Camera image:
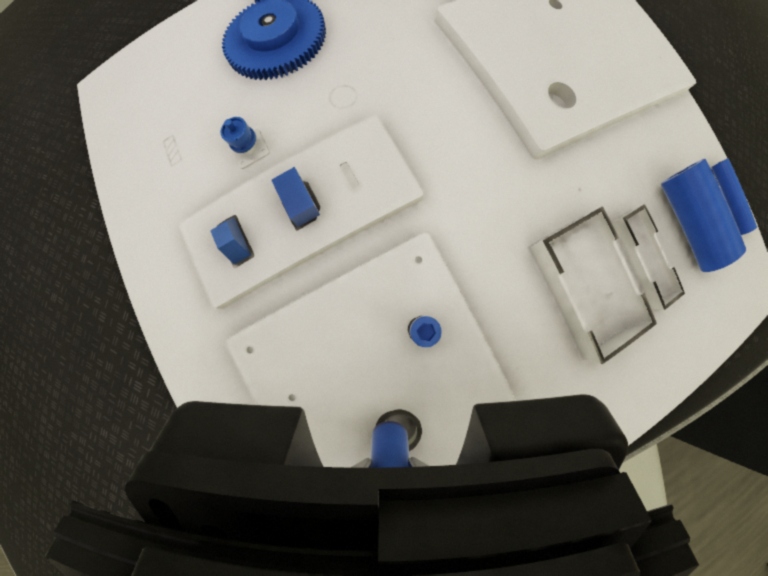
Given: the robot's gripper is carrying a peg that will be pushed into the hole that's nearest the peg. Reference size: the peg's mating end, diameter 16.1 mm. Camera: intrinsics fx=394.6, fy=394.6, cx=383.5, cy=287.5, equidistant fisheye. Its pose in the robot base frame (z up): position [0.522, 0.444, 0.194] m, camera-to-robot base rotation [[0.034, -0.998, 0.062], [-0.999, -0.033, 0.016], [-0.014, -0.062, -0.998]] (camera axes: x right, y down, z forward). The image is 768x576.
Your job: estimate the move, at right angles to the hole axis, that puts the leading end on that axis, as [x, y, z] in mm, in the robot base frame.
[-0.3, -4.3, 0.0]
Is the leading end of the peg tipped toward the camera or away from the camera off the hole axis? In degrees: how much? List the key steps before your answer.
If it were straight, the peg would be seen about 18° from end-on
It's seen about 36° from end-on
Its rear end leans 36 - 18 = 18° away from the camera, so its leading end points toward the camera
Final answer: toward, 18°
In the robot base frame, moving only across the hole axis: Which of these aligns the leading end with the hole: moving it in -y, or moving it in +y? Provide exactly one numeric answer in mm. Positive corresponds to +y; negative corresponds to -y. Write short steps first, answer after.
Move right ≈ 4.3 mm, along [0.07, -1.00, 0.00]
Move away from the camera ≈ 0.6 mm, along [-1.00, -0.07, 0.00]
y: 4.3 × -1.0 + 0.6 × -0.07 = -4.3 mm
Final answer: -4.3
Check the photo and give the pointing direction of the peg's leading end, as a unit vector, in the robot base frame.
[0.32, 0.02, -0.95]
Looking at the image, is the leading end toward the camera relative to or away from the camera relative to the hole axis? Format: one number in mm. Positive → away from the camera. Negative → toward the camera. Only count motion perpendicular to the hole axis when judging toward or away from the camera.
-0.6
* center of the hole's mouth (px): (398, 431)
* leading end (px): (389, 434)
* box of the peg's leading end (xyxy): [371, 420, 407, 448]
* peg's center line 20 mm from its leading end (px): (389, 462)
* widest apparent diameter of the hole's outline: 37 px
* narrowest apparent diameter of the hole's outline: 34 px
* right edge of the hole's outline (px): (417, 430)
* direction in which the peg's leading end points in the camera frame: [0.01, -0.26, 0.97]
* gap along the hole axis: 5.7 mm
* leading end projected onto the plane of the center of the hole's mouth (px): (389, 431)
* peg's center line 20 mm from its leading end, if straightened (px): (389, 449)
